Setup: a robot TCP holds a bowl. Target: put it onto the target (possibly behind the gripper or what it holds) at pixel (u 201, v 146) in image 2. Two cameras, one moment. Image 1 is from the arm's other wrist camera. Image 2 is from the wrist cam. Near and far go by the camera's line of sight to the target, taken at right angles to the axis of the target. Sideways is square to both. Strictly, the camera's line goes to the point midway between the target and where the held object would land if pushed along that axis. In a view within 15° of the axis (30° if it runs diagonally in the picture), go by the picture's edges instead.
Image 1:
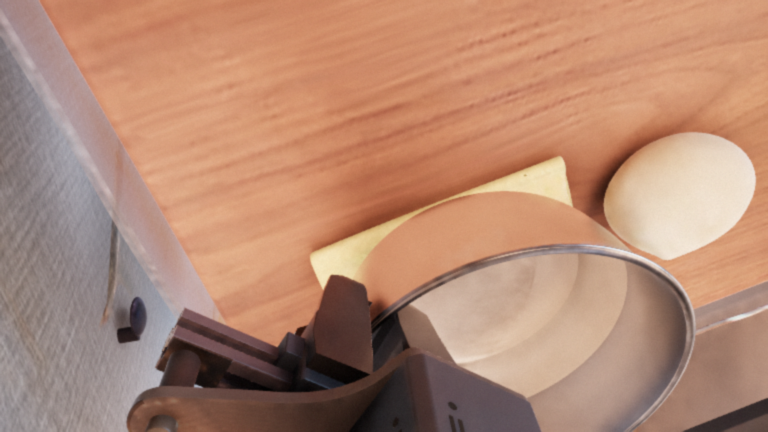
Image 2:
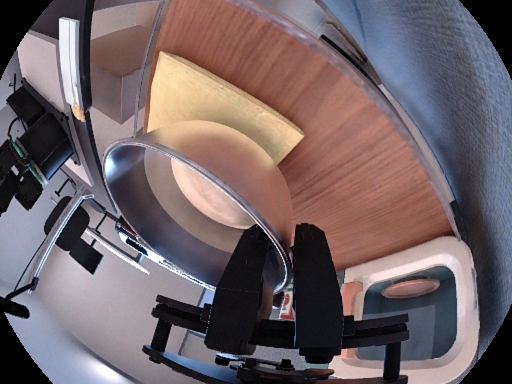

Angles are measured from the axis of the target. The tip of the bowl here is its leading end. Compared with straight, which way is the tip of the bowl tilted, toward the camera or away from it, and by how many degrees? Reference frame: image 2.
Away from the camera, 4.0°

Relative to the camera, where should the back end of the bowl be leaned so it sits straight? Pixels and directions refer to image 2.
Away from the camera

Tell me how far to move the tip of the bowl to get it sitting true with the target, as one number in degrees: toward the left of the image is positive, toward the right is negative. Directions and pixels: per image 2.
7.4°

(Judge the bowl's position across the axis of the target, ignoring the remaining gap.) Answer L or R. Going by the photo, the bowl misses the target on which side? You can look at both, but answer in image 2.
R

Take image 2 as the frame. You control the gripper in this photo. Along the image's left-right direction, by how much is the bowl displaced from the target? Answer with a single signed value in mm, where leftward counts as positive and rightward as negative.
-26.5 mm
